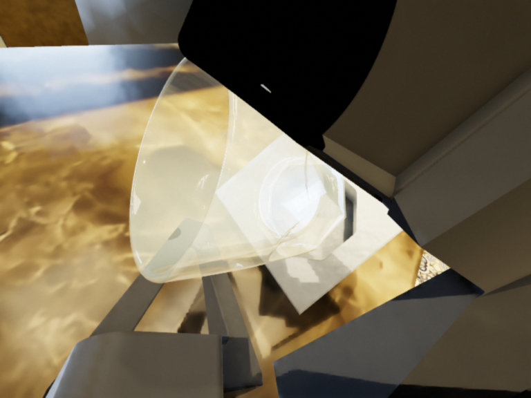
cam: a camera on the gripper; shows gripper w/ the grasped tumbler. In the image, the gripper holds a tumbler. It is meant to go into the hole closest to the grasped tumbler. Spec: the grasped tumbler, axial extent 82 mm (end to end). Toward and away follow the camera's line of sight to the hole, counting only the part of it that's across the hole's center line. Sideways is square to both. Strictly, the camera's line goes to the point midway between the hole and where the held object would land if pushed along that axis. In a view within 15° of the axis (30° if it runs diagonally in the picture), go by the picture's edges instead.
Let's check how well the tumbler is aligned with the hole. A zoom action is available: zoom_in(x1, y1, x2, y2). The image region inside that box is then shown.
zoom_in(130, 0, 460, 330)
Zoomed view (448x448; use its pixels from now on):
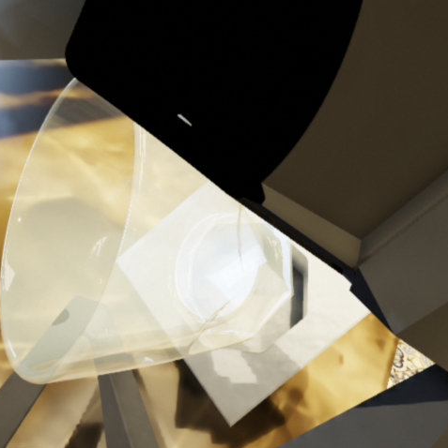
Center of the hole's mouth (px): (237, 282)
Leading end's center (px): (231, 270)
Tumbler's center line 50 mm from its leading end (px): (144, 245)
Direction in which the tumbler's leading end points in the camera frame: [0.70, 0.17, 0.70]
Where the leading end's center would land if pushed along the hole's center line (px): (237, 282)
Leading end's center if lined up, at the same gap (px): (231, 270)
